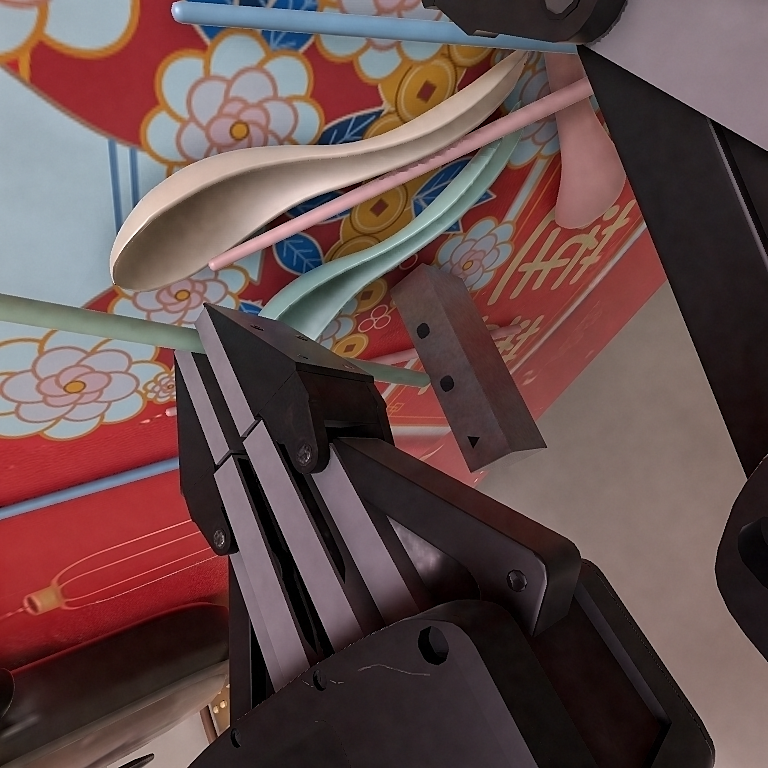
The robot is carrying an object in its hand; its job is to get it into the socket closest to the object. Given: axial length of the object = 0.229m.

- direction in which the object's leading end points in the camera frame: [0.61, 0.09, 0.79]
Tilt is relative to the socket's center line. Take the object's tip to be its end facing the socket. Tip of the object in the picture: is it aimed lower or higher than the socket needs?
lower
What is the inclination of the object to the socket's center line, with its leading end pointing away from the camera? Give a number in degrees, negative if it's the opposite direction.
1
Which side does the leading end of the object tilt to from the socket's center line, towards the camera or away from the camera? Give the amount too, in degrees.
away, 1°
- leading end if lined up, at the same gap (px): [431, 382]
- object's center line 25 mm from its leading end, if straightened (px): [388, 377]
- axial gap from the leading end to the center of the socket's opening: 12 mm
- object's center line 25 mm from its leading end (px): [390, 374]
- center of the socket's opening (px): [447, 383]
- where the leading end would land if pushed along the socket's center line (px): [442, 381]
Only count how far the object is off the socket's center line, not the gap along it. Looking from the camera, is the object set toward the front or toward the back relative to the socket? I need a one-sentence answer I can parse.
It is set toward the back.
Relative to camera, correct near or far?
Near
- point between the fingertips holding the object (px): [234, 342]
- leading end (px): [425, 380]
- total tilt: 3°
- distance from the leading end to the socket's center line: 3 mm
